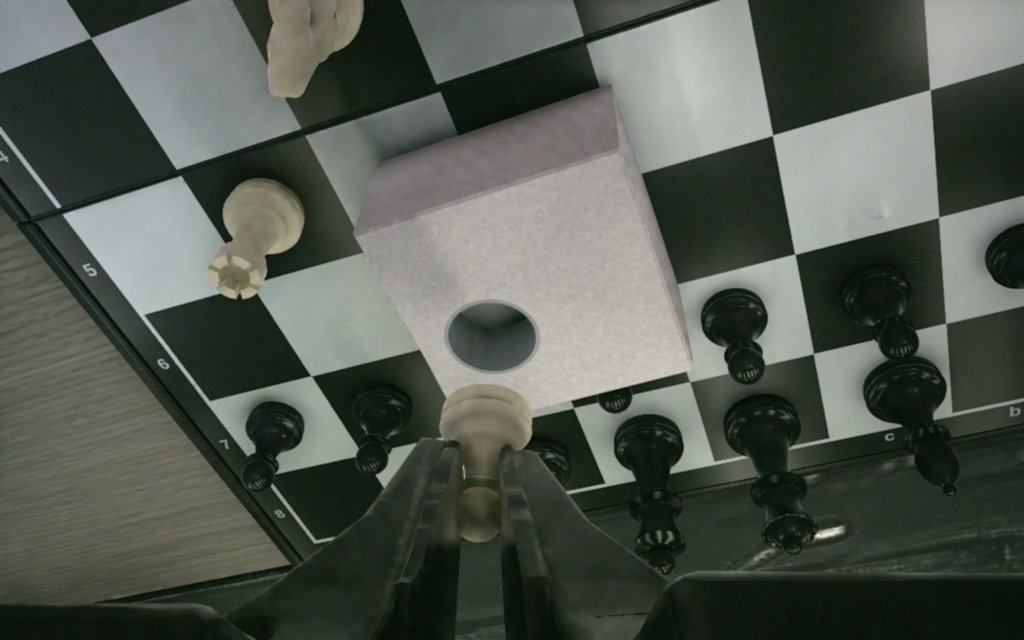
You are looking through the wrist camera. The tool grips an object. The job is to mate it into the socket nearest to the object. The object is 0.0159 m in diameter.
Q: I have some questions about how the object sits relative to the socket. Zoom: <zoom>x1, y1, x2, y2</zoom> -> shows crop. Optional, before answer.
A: <zoom>270, 110, 800, 640</zoom>
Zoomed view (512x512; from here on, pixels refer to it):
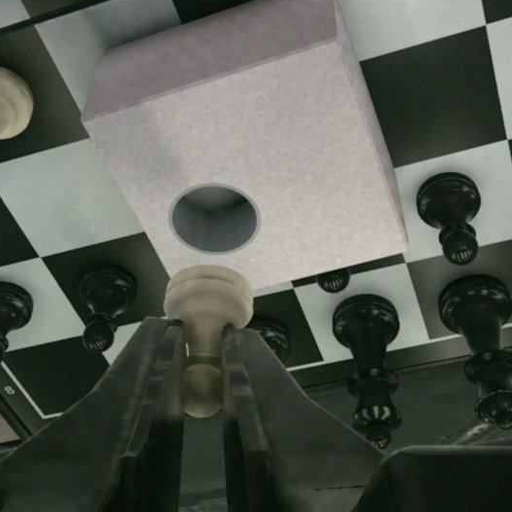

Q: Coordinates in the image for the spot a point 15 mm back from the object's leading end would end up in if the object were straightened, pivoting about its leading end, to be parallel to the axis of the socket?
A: [204, 351]

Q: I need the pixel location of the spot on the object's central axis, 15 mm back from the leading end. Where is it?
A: [204, 360]

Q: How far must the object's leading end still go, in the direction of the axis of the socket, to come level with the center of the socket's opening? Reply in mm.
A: 31.9 mm

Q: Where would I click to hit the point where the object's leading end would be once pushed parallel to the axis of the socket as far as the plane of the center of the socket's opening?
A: [219, 184]

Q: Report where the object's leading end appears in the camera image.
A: [209, 289]

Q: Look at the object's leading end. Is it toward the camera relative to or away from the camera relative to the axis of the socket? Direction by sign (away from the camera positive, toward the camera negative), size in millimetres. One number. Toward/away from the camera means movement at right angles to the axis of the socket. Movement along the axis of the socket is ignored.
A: -9.9

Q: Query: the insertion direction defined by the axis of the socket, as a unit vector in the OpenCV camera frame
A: [0.04, -0.62, 0.79]

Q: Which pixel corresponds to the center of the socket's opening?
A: [214, 220]

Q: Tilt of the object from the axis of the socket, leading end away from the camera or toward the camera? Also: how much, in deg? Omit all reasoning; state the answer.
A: 9.8° toward

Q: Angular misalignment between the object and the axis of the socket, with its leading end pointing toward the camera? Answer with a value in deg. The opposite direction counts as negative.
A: 9.8
